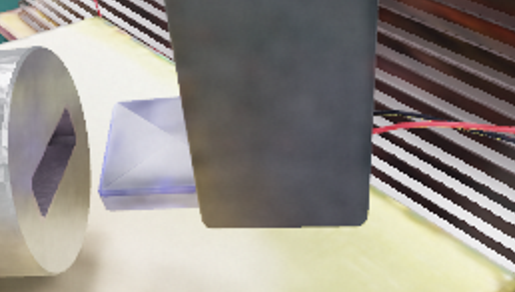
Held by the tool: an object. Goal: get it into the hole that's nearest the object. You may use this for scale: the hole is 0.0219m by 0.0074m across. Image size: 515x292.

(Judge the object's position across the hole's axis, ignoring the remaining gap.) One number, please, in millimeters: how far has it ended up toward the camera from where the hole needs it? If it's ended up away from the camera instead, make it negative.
-2.7 mm
